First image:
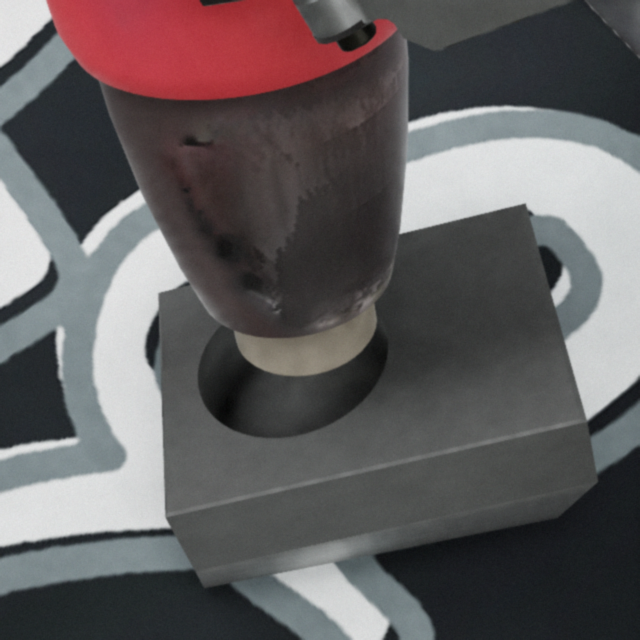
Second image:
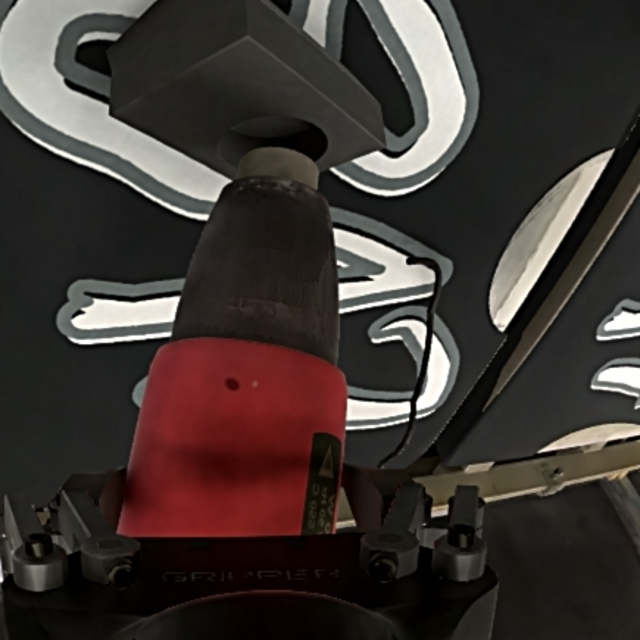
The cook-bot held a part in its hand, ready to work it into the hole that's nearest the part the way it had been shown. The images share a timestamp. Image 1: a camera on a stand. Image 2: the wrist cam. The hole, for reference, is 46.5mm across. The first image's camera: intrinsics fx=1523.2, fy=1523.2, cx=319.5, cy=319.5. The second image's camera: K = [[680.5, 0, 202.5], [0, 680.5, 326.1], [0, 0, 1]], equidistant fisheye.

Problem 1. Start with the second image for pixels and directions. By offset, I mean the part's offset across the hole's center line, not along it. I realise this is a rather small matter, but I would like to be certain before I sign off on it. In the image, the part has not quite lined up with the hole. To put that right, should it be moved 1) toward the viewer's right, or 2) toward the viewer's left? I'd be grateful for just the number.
2

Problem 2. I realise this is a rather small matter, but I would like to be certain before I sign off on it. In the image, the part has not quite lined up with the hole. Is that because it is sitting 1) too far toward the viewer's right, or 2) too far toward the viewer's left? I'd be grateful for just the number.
1

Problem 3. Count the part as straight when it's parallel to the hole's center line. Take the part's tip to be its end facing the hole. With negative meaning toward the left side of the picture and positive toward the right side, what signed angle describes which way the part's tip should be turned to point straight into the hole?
-10°

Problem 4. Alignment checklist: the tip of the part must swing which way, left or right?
left

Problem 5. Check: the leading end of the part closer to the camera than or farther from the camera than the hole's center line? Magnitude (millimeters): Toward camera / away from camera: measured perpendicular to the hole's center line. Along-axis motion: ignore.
9.9 mm closer

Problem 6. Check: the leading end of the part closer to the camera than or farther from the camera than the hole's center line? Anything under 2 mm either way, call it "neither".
closer
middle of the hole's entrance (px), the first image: (291, 358)
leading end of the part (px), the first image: (306, 330)
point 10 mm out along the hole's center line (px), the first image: (281, 331)
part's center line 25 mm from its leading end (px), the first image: (289, 242)
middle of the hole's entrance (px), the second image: (273, 146)
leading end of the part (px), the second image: (279, 167)
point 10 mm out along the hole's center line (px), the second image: (274, 166)
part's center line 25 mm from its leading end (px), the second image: (271, 222)
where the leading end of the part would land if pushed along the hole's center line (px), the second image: (277, 133)
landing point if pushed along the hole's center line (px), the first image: (323, 374)

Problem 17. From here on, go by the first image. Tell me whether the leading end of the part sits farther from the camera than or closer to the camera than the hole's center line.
closer

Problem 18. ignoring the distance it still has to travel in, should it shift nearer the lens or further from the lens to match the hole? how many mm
further from the lens, 8.3 mm
